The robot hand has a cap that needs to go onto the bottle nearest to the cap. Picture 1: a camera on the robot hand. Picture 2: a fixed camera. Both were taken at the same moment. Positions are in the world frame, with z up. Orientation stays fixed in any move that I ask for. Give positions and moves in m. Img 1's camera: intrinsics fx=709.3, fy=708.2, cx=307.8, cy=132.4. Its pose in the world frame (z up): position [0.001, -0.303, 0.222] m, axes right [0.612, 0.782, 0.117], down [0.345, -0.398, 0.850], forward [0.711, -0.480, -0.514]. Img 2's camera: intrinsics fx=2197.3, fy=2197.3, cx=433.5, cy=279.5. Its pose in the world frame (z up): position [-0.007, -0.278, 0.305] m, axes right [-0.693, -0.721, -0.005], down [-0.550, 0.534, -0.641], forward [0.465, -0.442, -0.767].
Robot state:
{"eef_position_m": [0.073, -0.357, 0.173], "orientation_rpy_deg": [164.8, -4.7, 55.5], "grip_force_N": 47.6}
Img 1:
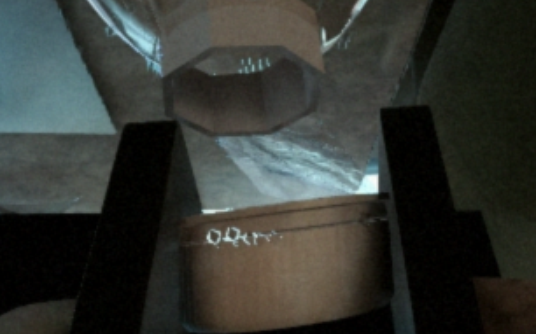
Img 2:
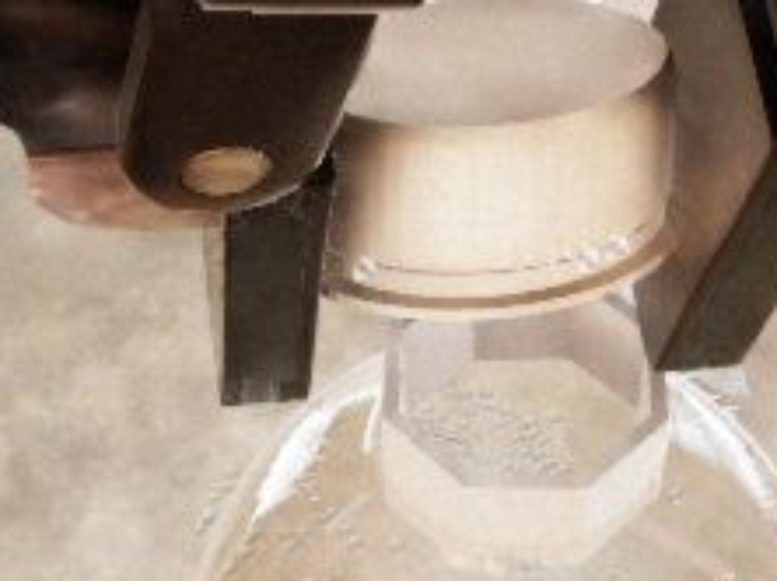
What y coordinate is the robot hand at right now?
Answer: -0.357

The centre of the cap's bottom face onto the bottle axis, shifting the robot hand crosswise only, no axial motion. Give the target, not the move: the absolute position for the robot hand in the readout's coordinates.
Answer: [0.071, -0.360, 0.173]
